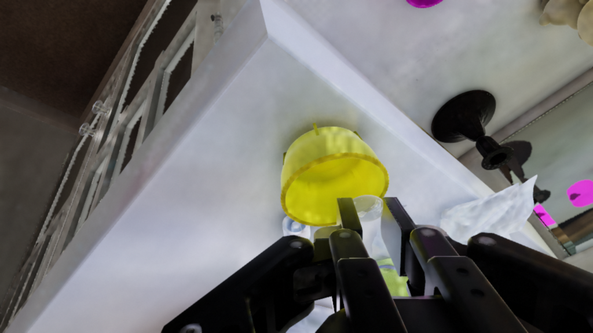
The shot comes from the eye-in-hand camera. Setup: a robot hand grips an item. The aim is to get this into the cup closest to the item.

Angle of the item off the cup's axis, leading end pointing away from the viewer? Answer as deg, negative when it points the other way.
0
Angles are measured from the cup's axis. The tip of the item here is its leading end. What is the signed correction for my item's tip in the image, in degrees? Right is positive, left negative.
-10°
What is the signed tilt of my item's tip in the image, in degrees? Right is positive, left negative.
10°
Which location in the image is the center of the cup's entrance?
(335, 195)
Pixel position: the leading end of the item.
(365, 204)
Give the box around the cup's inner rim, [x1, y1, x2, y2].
[285, 158, 385, 224]
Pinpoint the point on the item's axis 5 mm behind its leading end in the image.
(366, 212)
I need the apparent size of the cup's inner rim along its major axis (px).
102 px
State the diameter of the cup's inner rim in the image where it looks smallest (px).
61 px
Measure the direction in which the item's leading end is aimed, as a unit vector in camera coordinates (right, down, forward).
[0.00, -0.76, 0.65]
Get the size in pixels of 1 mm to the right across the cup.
1.9
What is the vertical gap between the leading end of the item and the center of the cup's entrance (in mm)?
11.0 mm
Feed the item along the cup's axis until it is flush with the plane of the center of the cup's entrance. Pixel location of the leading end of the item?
(359, 187)
